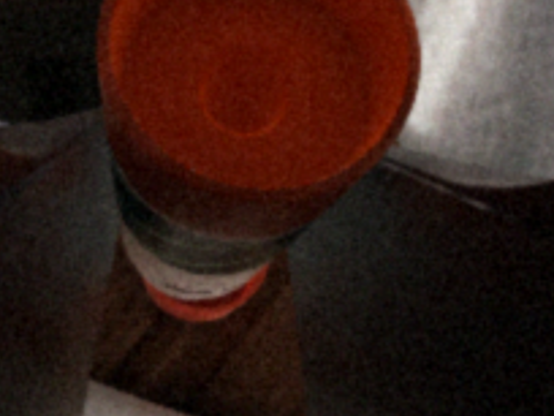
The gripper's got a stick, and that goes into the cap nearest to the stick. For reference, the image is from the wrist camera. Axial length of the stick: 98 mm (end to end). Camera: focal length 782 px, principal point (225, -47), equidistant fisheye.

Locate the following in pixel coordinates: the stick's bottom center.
(191, 240)
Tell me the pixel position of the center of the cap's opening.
(204, 249)
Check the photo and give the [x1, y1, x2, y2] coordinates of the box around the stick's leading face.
[131, 183, 251, 299]
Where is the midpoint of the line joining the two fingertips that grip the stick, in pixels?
(203, 135)
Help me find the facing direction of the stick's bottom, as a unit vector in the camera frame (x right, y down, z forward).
[-0.10, 0.50, 0.86]
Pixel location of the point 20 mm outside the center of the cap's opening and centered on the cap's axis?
(210, 231)
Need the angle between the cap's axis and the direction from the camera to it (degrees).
10
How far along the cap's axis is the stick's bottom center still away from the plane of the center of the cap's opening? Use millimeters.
Can't tell exactly from nearly end-on: about 0 to 12 mm. A look from the side would settle it.
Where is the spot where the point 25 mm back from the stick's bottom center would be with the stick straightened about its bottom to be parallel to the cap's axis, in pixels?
(197, 215)
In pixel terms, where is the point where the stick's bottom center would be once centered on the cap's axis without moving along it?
(205, 246)
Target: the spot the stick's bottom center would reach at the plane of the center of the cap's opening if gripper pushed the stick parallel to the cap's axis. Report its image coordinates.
(190, 244)
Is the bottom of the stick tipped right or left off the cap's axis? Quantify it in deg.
1 deg left
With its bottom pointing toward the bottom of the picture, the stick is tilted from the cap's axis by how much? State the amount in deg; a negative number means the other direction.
-1
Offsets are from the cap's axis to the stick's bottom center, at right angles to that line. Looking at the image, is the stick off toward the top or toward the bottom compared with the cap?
It's off toward the top of the image.
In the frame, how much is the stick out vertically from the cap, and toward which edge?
1.0 mm, toward the top edge
